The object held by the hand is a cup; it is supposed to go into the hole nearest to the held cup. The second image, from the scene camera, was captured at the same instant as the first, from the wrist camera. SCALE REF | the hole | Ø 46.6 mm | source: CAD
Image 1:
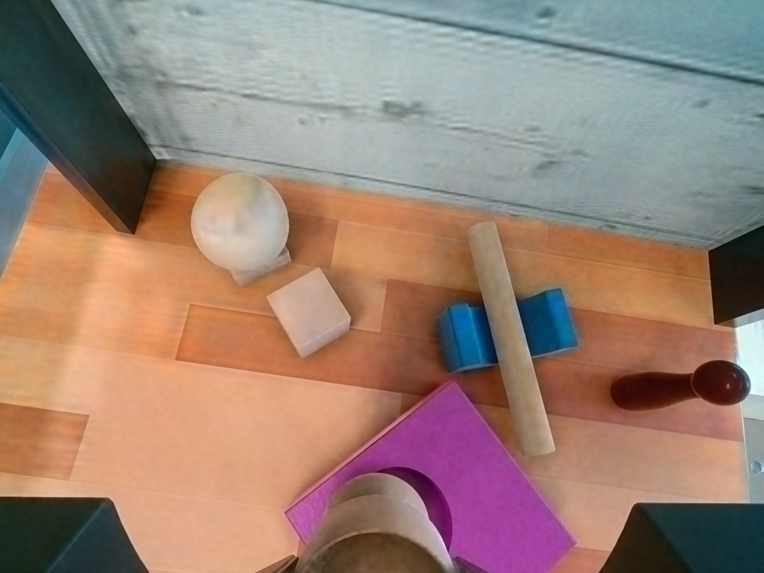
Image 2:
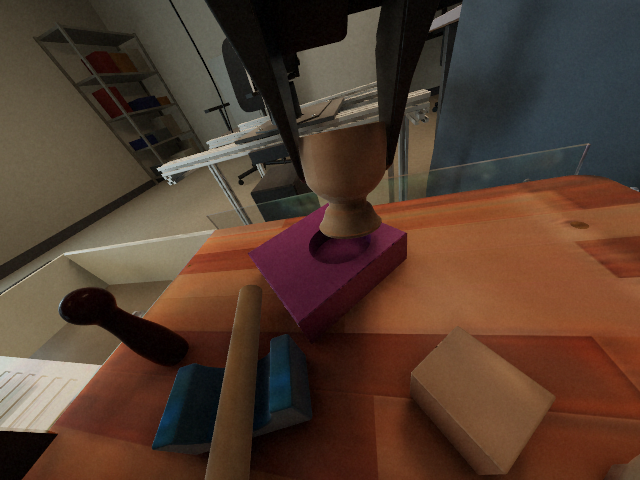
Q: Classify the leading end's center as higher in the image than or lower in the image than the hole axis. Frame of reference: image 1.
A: higher
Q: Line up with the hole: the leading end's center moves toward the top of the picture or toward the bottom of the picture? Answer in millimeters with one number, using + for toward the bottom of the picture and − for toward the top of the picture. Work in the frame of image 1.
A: 3.1
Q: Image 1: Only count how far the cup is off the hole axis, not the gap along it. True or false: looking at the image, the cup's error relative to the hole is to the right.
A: False
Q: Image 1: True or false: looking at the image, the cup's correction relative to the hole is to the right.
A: True
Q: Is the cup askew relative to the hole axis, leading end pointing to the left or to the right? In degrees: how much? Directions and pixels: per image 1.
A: right, 4.9°
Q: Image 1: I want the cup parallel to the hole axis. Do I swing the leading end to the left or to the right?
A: left
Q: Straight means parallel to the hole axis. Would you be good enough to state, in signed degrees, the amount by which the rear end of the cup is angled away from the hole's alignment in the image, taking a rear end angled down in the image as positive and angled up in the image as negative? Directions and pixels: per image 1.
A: +12.3°
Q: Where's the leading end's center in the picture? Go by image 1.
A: (375, 525)
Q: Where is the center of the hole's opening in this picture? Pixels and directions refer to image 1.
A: (397, 526)
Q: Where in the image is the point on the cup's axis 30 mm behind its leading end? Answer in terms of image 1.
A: (375, 566)
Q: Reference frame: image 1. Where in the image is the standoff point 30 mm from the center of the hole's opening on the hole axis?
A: (408, 544)
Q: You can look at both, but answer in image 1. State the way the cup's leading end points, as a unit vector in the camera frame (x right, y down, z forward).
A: [-0.01, 0.08, 1.00]
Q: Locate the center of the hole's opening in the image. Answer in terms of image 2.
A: (338, 240)
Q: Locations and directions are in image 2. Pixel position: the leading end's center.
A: (349, 225)
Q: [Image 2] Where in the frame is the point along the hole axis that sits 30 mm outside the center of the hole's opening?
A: (329, 206)
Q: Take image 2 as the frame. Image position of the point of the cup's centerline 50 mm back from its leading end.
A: (341, 144)
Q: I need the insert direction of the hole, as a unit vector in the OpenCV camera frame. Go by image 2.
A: [0.26, 0.74, 0.62]
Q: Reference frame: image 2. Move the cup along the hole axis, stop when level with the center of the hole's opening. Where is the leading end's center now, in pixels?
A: (353, 240)
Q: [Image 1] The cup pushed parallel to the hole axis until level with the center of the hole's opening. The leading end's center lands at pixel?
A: (373, 518)
